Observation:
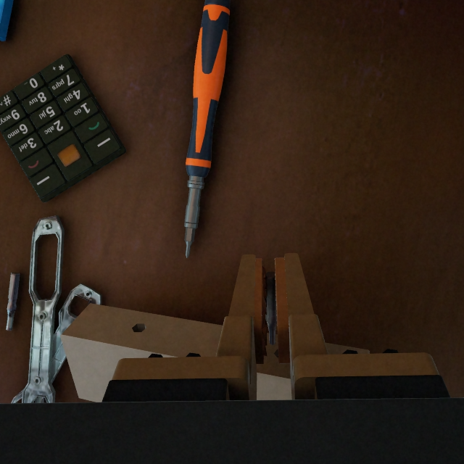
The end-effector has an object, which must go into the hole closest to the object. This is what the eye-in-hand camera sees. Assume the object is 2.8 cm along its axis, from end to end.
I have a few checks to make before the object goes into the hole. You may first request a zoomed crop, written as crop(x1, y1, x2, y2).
crop(210, 270, 330, 390)
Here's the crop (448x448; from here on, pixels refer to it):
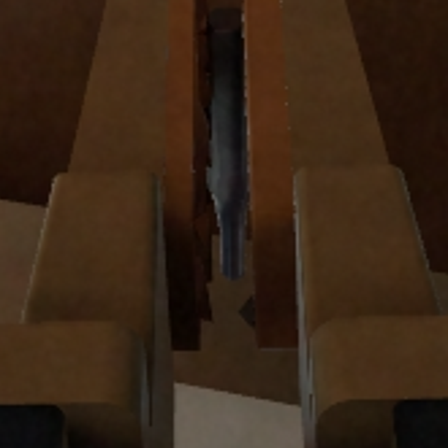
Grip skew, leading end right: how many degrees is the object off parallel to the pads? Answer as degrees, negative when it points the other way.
-0.9
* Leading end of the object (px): (233,274)
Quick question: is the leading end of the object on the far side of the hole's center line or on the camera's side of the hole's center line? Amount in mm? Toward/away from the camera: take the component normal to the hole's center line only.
1.9 mm to the camera's side
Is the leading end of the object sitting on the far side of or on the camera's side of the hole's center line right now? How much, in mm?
1.9 mm to the camera's side
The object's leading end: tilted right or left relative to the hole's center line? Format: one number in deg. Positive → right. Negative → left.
-0.4
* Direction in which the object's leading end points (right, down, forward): [0.06, 0.88, 0.48]
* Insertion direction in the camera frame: [0.07, 0.87, 0.49]
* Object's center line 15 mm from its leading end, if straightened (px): (228,143)
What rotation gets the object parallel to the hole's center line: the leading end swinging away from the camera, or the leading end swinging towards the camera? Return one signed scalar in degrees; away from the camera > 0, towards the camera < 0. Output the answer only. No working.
+0.6
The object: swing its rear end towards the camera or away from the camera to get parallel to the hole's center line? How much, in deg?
0.6° towards
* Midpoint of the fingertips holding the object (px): (226,12)
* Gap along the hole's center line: 6.4 mm
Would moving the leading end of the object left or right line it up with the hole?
Right
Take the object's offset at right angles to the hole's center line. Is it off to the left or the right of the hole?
left
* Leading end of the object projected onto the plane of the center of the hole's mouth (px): (235,326)
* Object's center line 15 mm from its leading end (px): (230,142)
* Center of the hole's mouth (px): (268,311)
